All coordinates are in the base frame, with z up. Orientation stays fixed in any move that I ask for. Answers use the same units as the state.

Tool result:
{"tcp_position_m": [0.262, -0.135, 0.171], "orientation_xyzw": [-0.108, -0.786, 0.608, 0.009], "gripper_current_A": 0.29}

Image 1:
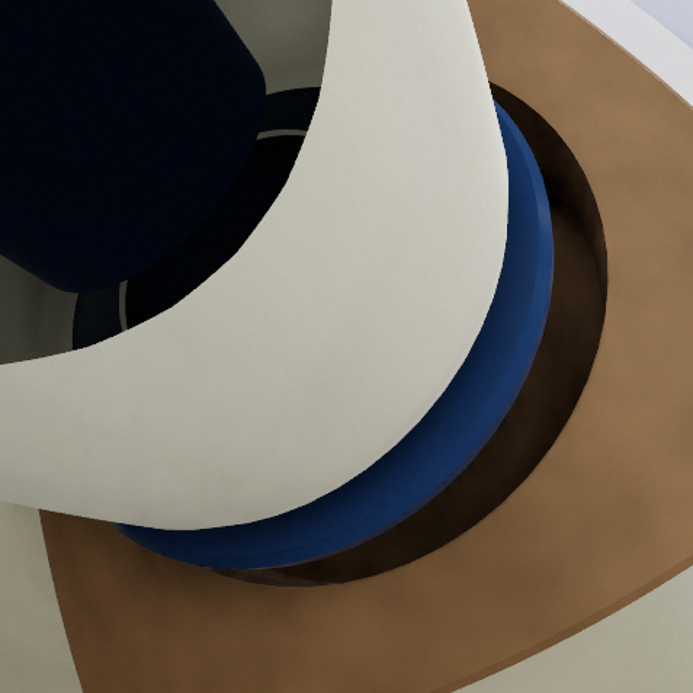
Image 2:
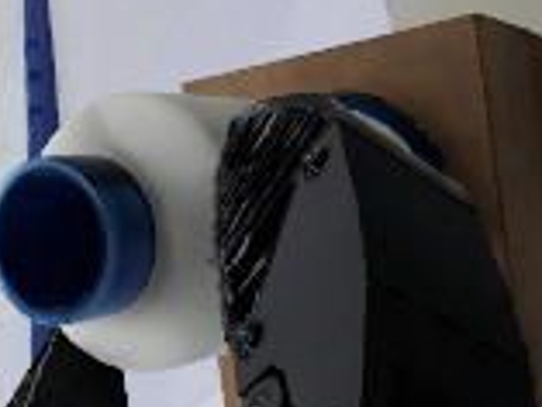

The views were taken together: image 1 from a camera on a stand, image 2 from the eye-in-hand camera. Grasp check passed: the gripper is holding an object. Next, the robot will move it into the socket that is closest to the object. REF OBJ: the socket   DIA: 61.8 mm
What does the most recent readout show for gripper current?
0.29 A
